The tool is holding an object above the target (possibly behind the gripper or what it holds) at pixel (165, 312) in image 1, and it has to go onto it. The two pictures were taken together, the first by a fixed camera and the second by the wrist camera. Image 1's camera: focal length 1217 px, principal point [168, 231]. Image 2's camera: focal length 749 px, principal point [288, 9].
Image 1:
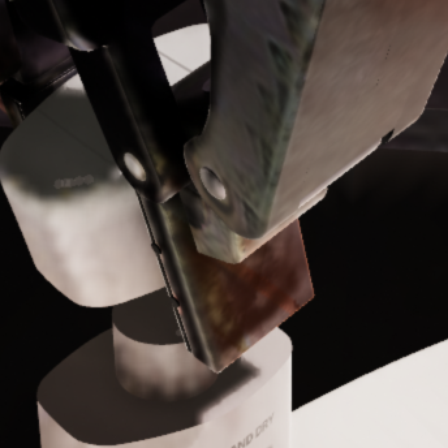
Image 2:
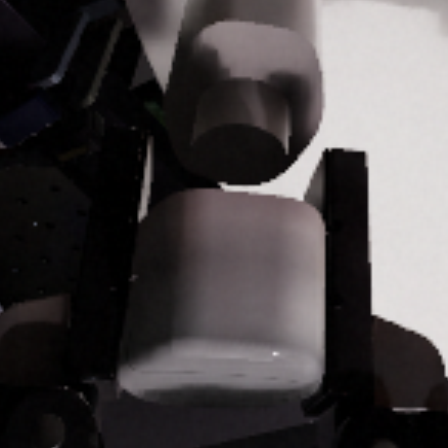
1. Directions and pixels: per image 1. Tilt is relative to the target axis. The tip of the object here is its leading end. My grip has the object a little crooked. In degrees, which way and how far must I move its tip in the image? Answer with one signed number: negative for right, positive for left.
11°
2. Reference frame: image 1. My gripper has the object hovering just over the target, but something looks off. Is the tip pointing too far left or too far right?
Too far right.
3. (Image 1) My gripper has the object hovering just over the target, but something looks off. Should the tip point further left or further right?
Further left.
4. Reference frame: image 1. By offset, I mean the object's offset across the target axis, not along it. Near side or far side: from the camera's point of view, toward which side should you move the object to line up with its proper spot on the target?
Near side
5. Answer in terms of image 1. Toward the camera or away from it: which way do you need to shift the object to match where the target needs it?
Toward
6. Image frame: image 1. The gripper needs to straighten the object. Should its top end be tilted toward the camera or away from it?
away
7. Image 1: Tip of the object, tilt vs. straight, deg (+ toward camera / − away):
-11°
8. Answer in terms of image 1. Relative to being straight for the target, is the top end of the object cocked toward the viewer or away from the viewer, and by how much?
Toward the viewer, 11°
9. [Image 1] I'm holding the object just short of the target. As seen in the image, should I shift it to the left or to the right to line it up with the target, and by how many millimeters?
To the left, 1 mm
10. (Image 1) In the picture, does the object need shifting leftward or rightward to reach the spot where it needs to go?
It needs shifting leftward.
